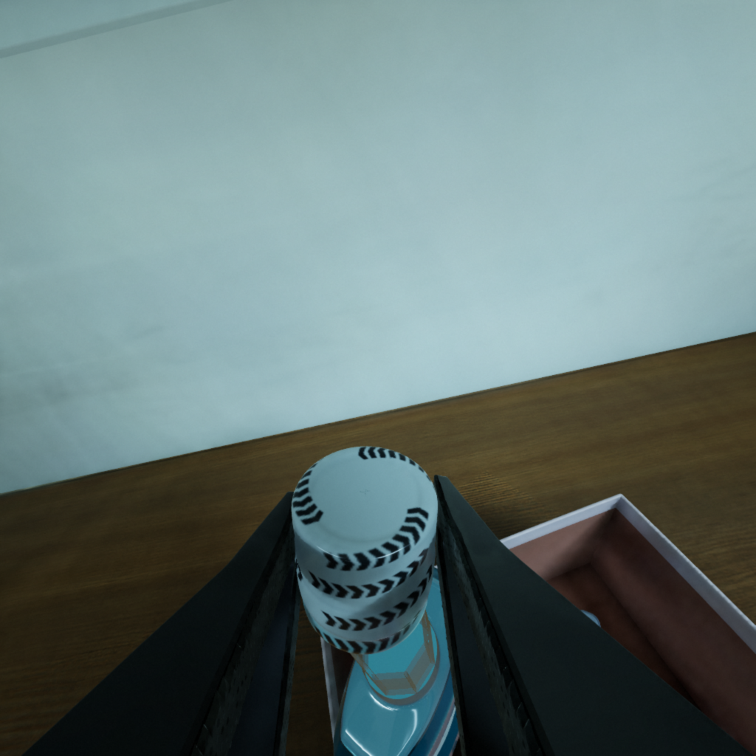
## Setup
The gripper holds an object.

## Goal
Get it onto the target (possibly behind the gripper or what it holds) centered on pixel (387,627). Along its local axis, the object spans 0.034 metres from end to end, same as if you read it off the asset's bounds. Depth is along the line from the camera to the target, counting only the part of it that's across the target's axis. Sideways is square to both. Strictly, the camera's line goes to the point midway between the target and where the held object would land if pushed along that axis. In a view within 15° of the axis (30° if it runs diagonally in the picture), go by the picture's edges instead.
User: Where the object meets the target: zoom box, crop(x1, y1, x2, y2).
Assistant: crop(210, 430, 510, 730)
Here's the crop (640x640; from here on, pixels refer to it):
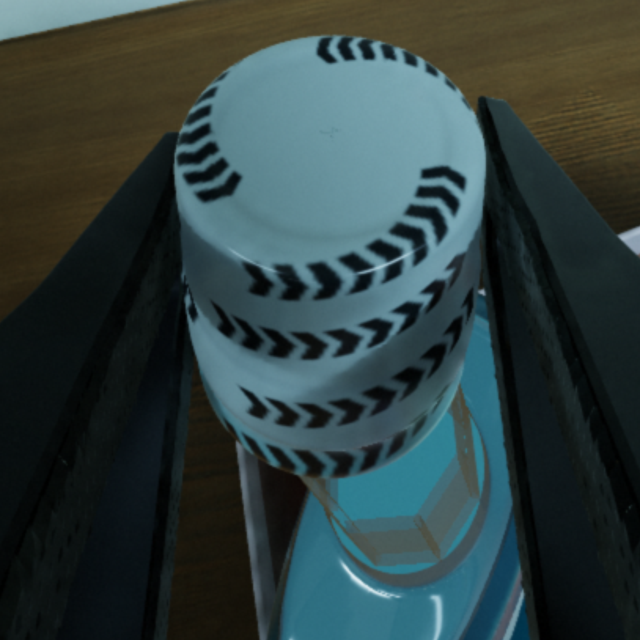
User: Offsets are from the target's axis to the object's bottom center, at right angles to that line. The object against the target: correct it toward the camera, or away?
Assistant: toward the camera
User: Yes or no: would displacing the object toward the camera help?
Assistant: Yes
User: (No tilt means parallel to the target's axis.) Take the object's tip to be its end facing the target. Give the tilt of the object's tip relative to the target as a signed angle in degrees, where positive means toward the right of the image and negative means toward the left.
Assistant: -14.5°
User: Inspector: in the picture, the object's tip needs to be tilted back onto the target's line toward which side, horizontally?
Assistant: Right
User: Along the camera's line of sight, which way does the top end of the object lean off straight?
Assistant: Away from the camera
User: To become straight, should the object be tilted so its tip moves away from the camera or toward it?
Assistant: It should be tilted so its tip moves away from the camera.
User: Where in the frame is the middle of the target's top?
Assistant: [378, 421]
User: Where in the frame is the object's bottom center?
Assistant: [332, 325]
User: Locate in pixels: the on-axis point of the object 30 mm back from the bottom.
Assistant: [330, 157]
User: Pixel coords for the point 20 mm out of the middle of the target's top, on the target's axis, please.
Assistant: [353, 374]
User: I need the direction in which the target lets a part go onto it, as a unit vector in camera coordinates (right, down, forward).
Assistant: [0.18, 0.76, 0.63]
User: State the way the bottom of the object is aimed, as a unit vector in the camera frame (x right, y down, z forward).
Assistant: [-0.01, 0.87, 0.49]
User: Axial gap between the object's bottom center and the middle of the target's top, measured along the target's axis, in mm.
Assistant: 30.7 mm
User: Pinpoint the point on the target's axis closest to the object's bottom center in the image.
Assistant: [336, 344]
